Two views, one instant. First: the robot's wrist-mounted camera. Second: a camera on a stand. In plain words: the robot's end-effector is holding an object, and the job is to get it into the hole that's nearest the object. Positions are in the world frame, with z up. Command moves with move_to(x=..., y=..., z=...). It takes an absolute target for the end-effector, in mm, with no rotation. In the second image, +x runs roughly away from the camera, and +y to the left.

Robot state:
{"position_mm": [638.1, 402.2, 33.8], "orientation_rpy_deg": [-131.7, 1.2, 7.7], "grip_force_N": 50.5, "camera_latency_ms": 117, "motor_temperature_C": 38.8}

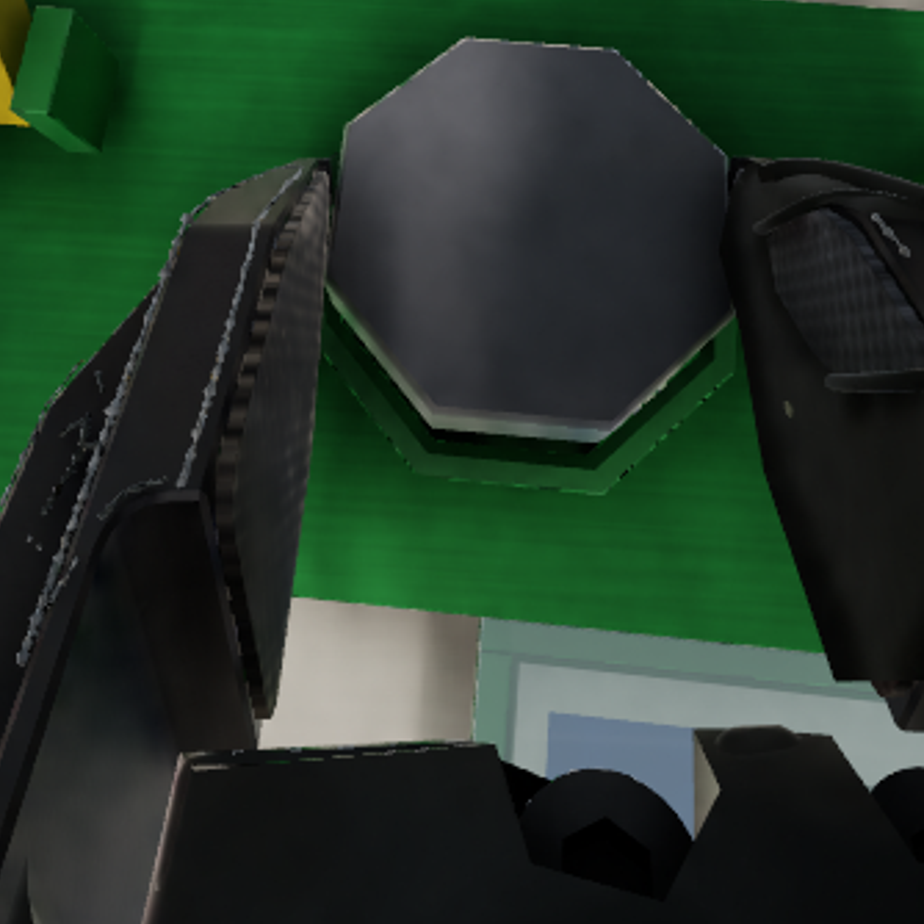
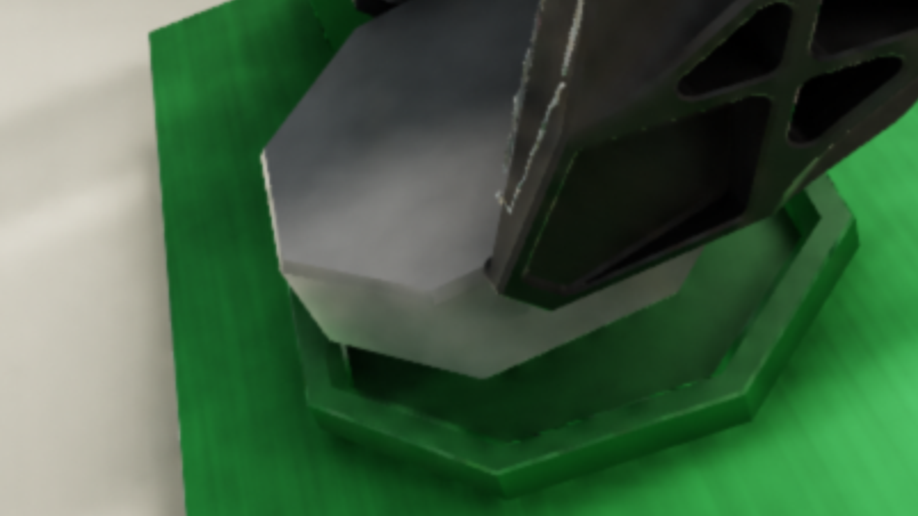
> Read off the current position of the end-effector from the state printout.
[638.1, 402.2, 33.8]
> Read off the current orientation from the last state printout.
[-131.7, 1.2, 7.7]
